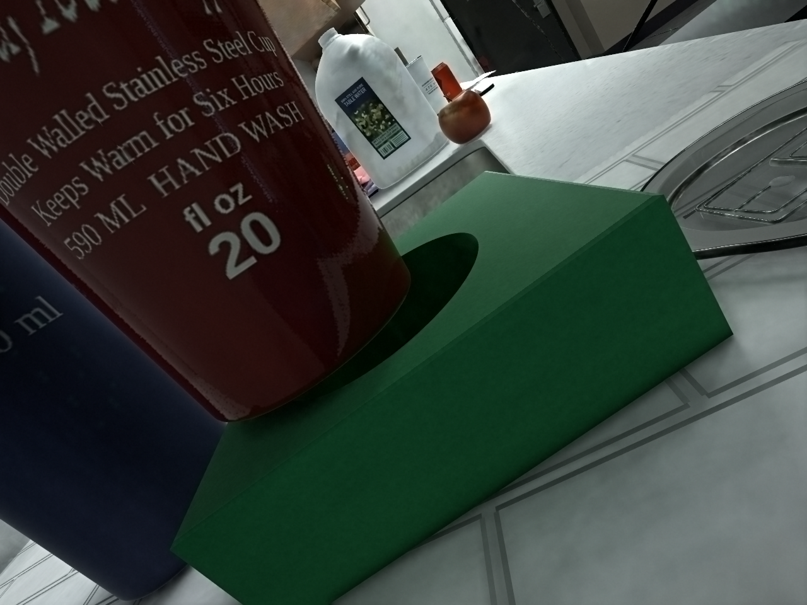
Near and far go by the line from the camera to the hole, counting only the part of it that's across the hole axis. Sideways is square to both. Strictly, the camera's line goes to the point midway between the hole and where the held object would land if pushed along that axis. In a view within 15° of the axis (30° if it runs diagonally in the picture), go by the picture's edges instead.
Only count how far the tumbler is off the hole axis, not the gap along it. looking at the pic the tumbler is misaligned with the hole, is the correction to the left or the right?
to the right

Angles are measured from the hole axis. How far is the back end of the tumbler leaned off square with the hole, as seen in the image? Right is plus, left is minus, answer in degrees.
5°

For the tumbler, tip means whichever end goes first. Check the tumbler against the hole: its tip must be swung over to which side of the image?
Right

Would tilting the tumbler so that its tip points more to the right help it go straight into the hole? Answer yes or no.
yes
